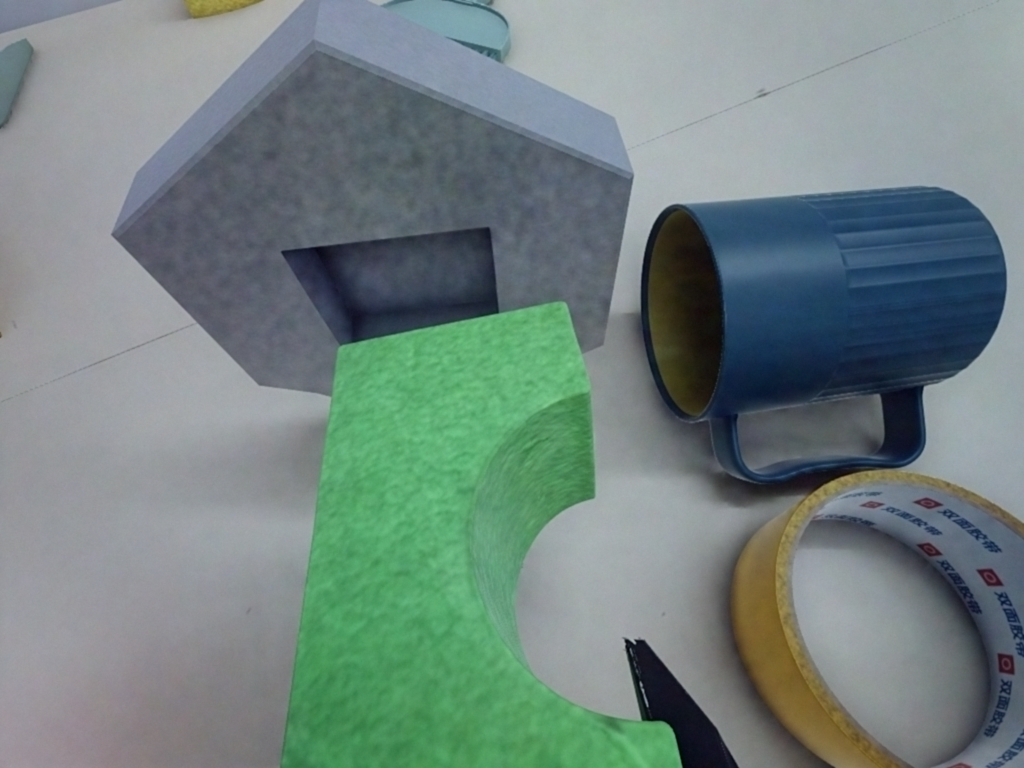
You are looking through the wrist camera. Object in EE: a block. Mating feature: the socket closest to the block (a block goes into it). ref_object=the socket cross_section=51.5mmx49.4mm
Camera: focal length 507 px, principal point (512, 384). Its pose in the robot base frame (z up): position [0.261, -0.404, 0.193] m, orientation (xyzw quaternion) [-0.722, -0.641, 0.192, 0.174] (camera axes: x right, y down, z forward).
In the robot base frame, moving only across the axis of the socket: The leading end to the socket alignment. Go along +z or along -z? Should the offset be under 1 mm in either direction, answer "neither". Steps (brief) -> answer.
Move right ≈ -16.8 mm, along [0.00, 0.99, -0.15]
Move to the far side ≈ 4.3 mm, along [0.00, -0.15, -0.99]
z: -16.8 × -0.15 + 4.3 × -0.99 = -1.7 mm
=> -z
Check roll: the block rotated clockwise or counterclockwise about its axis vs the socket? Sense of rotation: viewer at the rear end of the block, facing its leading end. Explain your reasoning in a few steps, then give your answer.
Across its leading end, its midline runs from (379, 406) to (573, 369)
Matched to the socket, that would run from (376, 400) to (573, 375)
So it's rolled about 6° counterclockwise
=> Counterclockwise
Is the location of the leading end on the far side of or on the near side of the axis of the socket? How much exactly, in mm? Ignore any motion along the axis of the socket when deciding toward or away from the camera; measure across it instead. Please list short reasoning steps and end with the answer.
Leading end at (475, 388), socket at (408, 303)
Gap along the axis ≈ 31.6 mm
Pushed straight in, it lands at (467, 292)
Its miss has a component of 9.9 px to the near side
Scale that way ≈ 2.3 px/mm
Offset = 9.9 / 2.3 = 4.3 mm
=> Near side, 4.3 mm
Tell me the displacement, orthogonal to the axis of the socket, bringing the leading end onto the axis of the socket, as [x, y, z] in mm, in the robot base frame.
[0.0, -17.3, -1.7]
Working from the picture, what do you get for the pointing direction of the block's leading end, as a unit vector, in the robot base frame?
[-0.99, -0.01, -0.13]
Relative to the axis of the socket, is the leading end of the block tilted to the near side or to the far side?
Far side
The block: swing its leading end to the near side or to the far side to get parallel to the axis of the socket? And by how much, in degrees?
Near side, 8 degrees
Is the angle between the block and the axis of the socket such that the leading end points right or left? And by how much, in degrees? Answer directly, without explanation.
Right, 1 degree
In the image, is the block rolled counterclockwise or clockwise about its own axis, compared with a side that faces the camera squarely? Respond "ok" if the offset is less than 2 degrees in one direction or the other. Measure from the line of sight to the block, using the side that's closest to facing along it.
Counterclockwise
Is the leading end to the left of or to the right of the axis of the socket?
Right
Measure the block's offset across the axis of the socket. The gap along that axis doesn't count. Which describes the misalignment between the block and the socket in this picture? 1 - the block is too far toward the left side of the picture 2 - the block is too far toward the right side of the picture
2
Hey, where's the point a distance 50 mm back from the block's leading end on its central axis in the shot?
(491, 593)
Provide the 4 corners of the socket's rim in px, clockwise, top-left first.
(279, 250), (489, 226), (503, 341), (347, 360)
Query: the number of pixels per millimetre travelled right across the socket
3.6
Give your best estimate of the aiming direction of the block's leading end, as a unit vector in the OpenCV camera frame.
[-0.11, -0.78, 0.61]
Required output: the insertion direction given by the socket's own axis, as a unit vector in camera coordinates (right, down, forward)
[-0.10, -0.86, 0.50]
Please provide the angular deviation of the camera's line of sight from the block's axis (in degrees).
52 degrees
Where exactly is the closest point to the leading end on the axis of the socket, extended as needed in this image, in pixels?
(408, 399)
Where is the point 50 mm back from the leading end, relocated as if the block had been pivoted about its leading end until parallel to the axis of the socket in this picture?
(491, 601)
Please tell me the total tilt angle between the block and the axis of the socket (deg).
8 degrees
